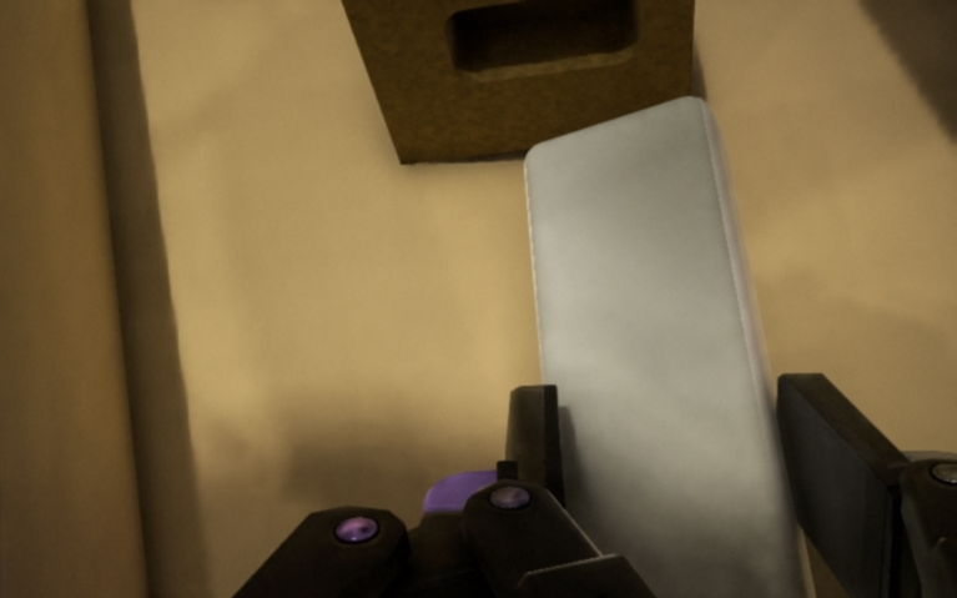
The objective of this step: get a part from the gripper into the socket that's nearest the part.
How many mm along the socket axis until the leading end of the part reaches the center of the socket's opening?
31.9 mm
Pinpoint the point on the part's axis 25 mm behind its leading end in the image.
(635, 240)
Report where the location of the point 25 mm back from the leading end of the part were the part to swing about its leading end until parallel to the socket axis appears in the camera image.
(635, 236)
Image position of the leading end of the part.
(621, 136)
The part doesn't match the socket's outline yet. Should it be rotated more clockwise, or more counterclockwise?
It should be rotated more clockwise.
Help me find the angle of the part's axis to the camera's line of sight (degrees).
54.8
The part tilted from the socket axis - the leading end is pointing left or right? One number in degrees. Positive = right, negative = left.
-0.2
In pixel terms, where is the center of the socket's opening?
(543, 37)
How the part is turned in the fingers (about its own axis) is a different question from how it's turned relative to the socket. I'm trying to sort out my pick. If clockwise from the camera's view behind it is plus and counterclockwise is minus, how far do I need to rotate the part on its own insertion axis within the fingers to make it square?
24.7°
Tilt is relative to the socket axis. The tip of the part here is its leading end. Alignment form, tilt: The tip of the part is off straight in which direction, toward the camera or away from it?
The tip is off straight by 3.7° toward the camera.
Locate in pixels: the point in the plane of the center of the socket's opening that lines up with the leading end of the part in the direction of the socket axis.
(606, 26)
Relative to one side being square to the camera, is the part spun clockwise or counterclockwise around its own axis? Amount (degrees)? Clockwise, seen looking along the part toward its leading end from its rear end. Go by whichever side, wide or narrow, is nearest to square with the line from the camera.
14.2° counterclockwise
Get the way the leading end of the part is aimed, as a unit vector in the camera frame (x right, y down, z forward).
[-0.05, -0.89, 0.45]
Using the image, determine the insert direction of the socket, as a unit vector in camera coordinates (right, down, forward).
[-0.03, -0.86, 0.50]
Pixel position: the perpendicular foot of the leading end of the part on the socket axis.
(553, 148)
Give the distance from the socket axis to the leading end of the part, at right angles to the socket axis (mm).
14.3
